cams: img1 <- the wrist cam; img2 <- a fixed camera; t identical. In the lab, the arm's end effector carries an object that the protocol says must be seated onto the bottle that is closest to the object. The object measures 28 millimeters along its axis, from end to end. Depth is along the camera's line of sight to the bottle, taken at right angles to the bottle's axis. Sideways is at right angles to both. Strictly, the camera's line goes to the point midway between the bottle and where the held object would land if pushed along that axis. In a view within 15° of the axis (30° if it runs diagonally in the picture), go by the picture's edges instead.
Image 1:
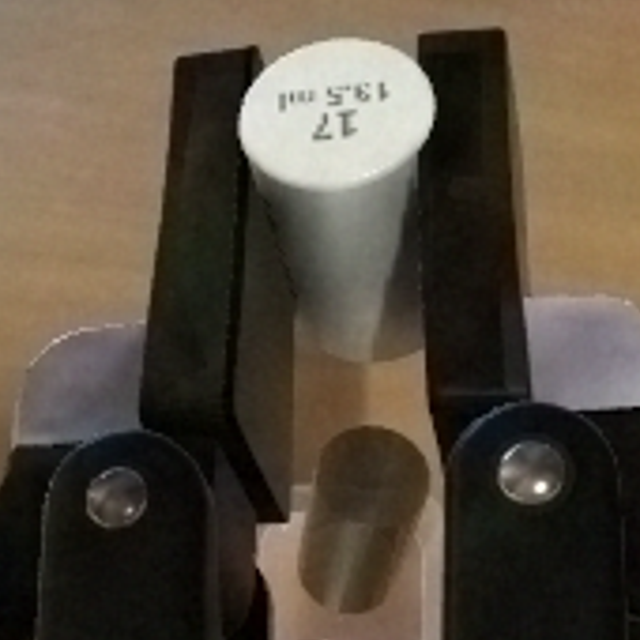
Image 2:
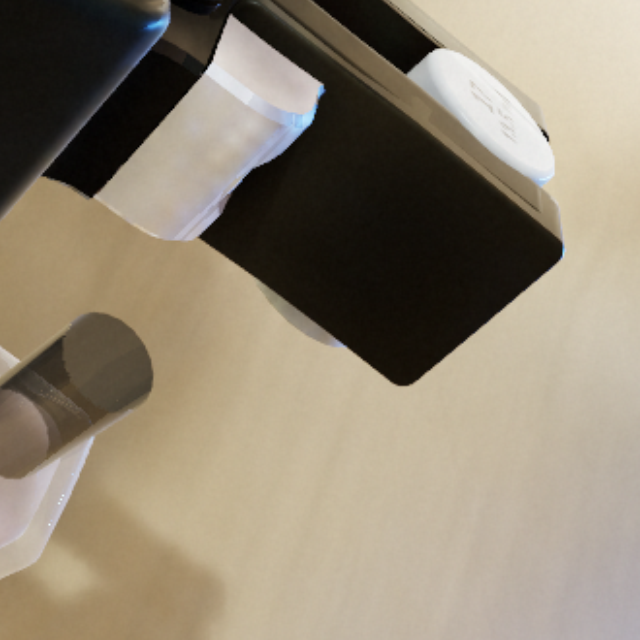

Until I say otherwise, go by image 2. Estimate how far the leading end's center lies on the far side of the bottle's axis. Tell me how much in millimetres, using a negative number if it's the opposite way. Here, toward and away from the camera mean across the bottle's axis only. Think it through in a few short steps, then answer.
Image 2: leading end at (301, 283), bottle at (108, 361)
Image 1: leading end at (377, 288), bottle at (373, 476)
Let g be the gap along the axis, d the offset away from image 2's camera, and s the offset downward in image 2
s ≈ 4.8 mm
In image 2 it looks 21.7 mm out along the axis: 0.67 g + 0.74 d - 0.02 s = 21.7
In image 1 it looks -4.4 mm across the axis (right is positive): -0.98 d + 0.19 s = -4.4
Solving: g = 26.5 mm, d = 5.4 mm
So: 5.4
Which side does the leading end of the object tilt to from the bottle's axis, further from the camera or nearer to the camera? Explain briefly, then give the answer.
Leading end at (301, 283)
20 mm back along its center line: (438, 161)
If it were straight, that would be at (438, 194)
The difference has a component of 24.8 px further from the camera
At about 5.66 px/mm, that's 24.8 / 5.66 = 4.4 mm
Its back end leans asin(4.4 / 20) = 13° that way, so its leading end points nearer to the camera
So: Nearer
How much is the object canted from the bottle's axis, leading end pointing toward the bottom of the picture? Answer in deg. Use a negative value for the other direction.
8
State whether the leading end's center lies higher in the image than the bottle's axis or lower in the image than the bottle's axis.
Lower
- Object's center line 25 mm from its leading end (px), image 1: (339, 126)
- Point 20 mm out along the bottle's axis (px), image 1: (398, 383)
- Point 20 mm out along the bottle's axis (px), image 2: (209, 291)
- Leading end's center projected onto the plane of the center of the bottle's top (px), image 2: (158, 376)
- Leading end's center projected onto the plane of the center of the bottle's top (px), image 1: (347, 423)
